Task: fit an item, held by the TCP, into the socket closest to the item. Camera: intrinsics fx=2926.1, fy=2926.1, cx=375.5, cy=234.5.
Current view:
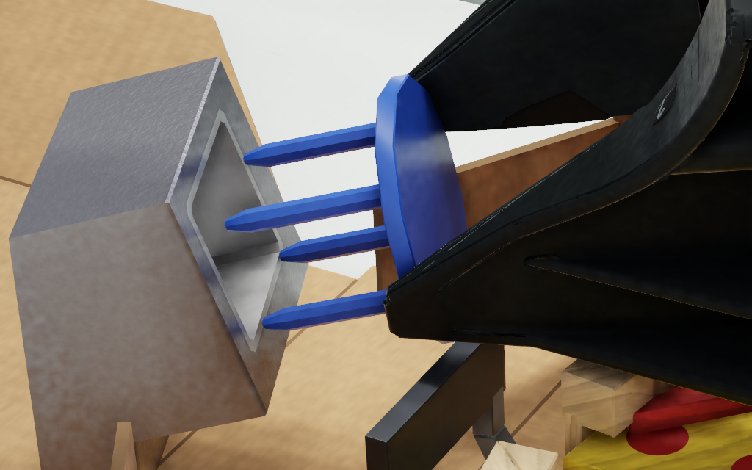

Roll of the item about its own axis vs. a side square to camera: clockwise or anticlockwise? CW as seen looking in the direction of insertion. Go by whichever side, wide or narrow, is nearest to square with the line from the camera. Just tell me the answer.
anticlockwise
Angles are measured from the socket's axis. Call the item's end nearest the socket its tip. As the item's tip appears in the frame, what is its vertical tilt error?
Tip tilted up
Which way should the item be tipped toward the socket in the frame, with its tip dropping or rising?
dropping
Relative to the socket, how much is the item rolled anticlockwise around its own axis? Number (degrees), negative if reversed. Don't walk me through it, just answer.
-0.9
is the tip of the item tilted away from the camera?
no
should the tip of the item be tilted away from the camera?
yes
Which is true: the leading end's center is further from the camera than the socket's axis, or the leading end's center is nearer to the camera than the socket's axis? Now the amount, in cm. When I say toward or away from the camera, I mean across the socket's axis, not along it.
0.38 cm further
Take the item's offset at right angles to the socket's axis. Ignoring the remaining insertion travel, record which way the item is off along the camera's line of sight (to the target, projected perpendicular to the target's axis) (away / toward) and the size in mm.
Away, 3.8 mm
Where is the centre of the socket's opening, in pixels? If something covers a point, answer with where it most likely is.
(237, 229)
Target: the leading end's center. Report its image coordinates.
(253, 241)
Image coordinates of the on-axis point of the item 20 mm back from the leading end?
(348, 223)
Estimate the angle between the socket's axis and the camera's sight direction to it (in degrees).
69.4
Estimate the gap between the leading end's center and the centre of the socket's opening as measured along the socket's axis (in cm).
0.15
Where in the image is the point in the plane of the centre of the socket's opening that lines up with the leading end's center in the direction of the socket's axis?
(246, 242)
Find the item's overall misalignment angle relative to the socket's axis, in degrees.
3.9
